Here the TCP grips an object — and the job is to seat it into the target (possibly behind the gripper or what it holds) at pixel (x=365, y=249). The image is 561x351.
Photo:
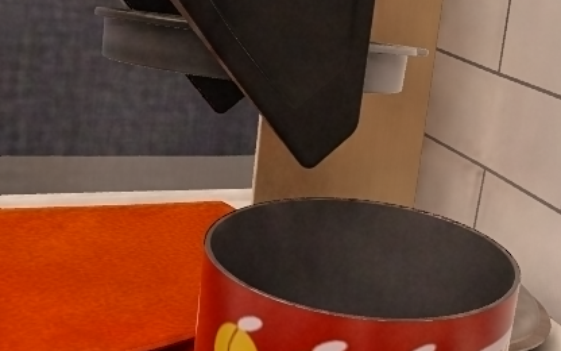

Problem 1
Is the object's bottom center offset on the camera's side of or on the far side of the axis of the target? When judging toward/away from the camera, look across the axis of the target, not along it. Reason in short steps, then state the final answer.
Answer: Bottom at (256, 75), target at (365, 249)
Gap along the axis ≈ 31.3 mm
Pushed straight in, it lands at (240, 217)
Its miss has a component of 19.7 px away from the camera
Scale that way ≈ 1.69 px/mm
Offset = 19.7 / 1.69 = 11.7 mm
Answer: far side
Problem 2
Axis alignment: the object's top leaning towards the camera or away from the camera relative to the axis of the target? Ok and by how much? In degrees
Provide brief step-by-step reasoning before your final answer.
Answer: If it were straight, the object would be seen about 79° from end-on
It's seen about 86° from end-on
Its top leans 86 - 79 = 7° away from the camera, so its bottom points towards the camera
Answer: away, 7°
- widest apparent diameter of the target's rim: 305 px
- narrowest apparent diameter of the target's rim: 113 px
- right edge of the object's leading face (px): (400, 93)
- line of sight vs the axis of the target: 69°
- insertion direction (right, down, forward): [-0.14, 0.98, 0.17]
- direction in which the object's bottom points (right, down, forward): [-0.13, 0.99, 0.05]
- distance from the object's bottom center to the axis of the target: 29.1 mm
